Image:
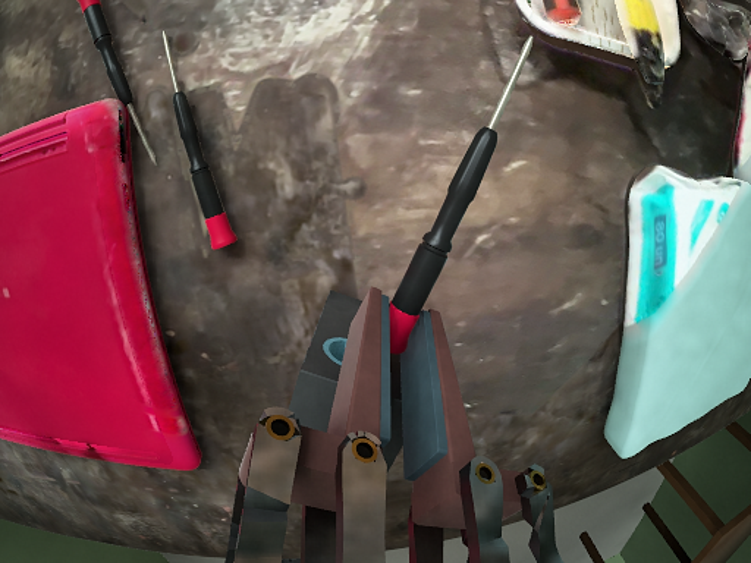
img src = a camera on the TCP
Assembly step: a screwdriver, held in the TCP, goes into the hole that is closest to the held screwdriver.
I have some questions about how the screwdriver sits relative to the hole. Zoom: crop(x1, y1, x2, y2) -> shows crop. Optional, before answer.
crop(250, 200, 510, 460)
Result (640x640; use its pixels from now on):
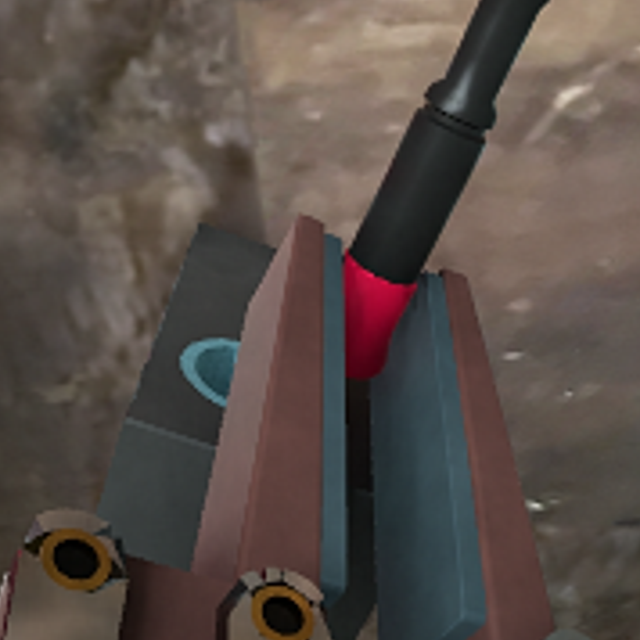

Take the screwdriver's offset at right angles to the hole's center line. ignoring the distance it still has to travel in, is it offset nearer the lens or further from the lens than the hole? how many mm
nearer the lens, 3.4 mm

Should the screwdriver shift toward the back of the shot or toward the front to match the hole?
Toward the back

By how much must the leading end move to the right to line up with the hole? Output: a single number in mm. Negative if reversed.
-10.9

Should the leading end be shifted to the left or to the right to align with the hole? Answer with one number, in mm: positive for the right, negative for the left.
-10.9

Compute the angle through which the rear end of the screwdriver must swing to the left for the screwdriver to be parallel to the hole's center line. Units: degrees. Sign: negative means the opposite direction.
+4

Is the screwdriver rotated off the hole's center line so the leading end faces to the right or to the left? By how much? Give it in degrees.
Left, 4°
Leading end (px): [338, 353]
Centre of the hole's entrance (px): [253, 379]
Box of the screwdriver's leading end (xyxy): [294, 326, 381, 382]
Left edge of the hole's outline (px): [196, 356]
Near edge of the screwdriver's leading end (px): [332, 373]
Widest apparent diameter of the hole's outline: 123 px
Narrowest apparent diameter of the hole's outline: 57 px
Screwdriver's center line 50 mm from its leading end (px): [486, 54]
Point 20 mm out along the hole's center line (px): [294, 270]
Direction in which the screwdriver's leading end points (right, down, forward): [-0.40, 0.87, 0.30]
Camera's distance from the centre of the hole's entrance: 14.9 cm
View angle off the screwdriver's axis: 65°
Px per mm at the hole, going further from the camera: 2.9
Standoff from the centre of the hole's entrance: 11.3 mm
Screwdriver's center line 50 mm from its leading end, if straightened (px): [462, 43]
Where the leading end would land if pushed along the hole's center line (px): [313, 413]
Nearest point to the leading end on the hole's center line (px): [275, 319]
